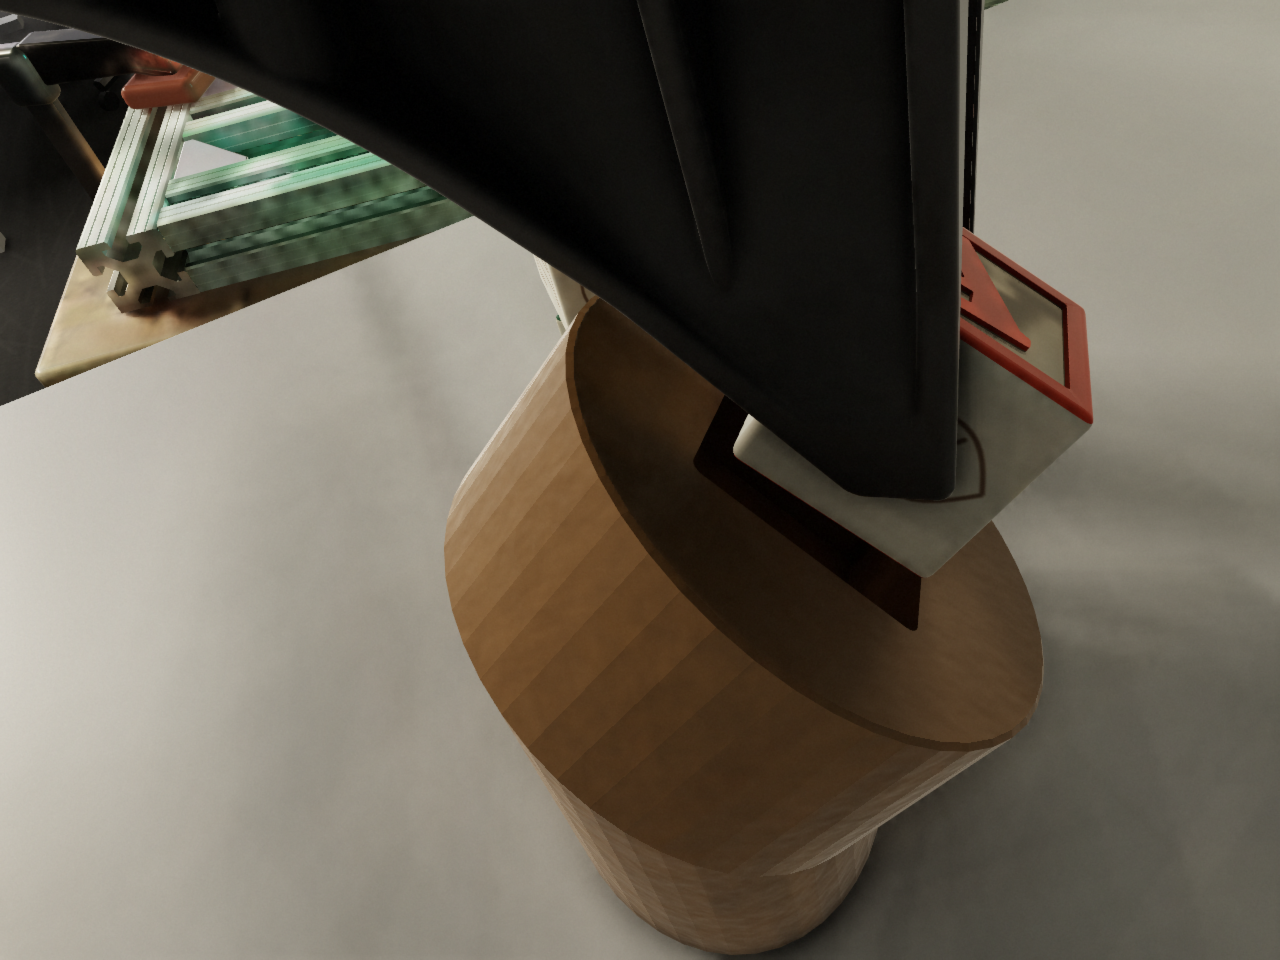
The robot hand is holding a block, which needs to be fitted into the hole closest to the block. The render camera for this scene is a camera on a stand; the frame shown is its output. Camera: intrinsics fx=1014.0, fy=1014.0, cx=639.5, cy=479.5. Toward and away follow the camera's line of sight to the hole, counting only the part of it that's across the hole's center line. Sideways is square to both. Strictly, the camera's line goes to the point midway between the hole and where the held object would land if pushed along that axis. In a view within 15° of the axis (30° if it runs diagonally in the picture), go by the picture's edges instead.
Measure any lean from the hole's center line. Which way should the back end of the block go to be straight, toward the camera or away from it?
Away from the camera, by 6.1°.

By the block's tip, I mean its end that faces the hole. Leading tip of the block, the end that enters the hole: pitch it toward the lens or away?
Toward the lens

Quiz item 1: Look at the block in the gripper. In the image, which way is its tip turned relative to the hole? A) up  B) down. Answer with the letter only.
B

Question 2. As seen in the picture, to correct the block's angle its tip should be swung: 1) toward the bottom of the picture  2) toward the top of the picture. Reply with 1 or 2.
2

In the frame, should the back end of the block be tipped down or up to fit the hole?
down
